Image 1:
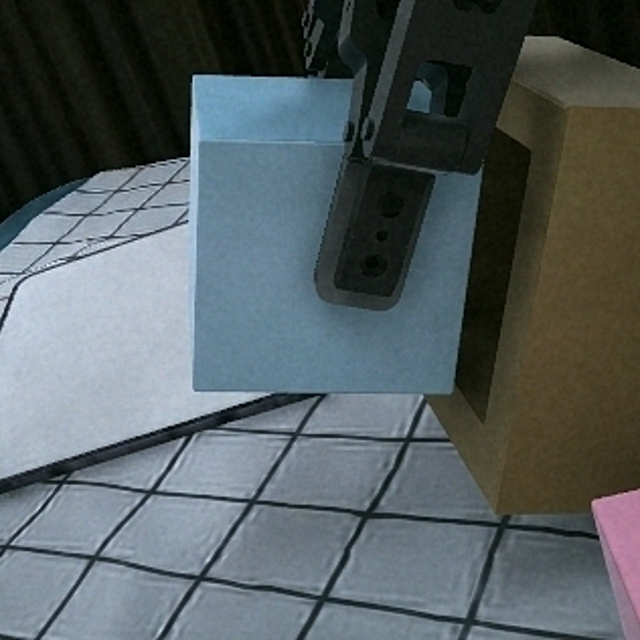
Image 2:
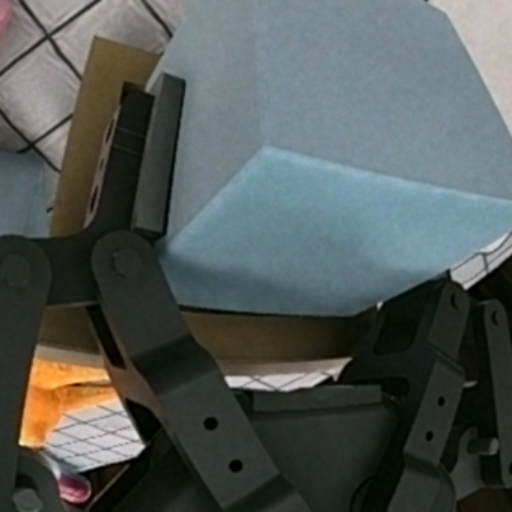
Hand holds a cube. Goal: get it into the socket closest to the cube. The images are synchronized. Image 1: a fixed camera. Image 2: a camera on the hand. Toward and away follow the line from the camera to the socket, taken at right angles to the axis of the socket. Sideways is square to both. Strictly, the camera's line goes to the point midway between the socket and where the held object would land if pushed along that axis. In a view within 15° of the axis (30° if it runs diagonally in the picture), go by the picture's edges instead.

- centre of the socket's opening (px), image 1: (458, 243)
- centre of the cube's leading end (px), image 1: (438, 227)
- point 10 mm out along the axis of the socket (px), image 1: (424, 243)
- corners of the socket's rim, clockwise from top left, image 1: (435, 85), (532, 150), (484, 427), (405, 310)
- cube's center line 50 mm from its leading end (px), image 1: (265, 225)
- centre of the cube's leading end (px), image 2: (242, 203)
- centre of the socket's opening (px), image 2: (226, 199)
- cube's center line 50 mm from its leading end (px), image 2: (338, 108)
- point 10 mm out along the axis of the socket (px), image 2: (239, 185)
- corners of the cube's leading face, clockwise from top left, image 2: (145, 85), (320, 140), (351, 318), (118, 296)
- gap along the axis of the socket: 5.5 mm
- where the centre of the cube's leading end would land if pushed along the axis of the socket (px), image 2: (235, 211)
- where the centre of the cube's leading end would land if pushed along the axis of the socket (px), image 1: (456, 228)
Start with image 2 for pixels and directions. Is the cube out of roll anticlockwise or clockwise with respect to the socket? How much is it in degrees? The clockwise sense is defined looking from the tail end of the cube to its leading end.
clockwise, 1.9°
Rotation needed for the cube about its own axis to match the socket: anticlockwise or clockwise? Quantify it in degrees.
anticlockwise, 1.9°
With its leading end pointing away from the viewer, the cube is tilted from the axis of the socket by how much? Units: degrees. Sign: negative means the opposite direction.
-3.5
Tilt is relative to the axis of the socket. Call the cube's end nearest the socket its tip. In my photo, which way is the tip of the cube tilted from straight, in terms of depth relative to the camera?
Toward the camera
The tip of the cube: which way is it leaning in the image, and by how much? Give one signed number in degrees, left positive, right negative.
1.6°
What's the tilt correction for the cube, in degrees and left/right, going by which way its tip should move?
1.6° right
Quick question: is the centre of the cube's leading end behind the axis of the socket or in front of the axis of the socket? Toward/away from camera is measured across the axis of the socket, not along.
in front
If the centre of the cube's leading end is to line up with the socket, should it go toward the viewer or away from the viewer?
away
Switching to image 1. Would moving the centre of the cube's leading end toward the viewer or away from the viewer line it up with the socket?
toward
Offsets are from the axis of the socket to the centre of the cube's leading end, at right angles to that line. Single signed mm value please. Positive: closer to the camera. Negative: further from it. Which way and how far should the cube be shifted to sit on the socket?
1.4
